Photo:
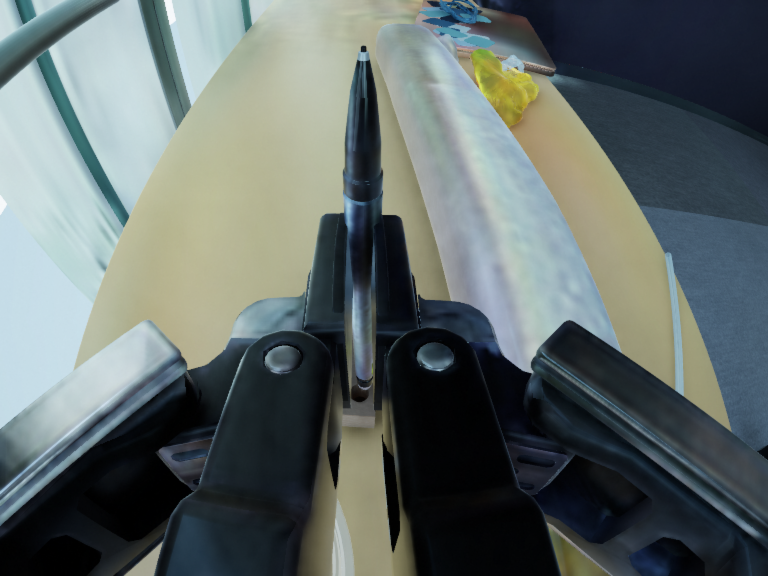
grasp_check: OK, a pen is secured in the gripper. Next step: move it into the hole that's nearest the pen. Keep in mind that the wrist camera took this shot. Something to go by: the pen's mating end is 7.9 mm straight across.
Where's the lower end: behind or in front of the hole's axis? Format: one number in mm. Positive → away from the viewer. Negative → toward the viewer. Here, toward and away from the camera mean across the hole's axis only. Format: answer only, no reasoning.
4
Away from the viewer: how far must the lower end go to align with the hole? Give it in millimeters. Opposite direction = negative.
-4
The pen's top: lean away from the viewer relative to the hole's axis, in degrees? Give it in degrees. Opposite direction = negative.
-1
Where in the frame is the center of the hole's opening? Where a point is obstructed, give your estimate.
(359, 393)
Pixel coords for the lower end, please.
(364, 383)
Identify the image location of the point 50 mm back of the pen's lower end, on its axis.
(363, 339)
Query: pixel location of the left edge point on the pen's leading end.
(358, 383)
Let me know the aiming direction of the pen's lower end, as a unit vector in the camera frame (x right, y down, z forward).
[-0.04, 0.54, 0.84]
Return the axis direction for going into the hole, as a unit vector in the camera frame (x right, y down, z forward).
[-0.04, 0.55, 0.83]
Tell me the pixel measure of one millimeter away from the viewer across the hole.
2.0
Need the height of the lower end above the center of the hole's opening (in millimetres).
3 mm
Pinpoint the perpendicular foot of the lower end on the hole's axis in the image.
(359, 391)
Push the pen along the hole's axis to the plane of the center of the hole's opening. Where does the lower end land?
(364, 385)
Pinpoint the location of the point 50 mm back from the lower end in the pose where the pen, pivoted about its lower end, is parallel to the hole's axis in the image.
(364, 337)
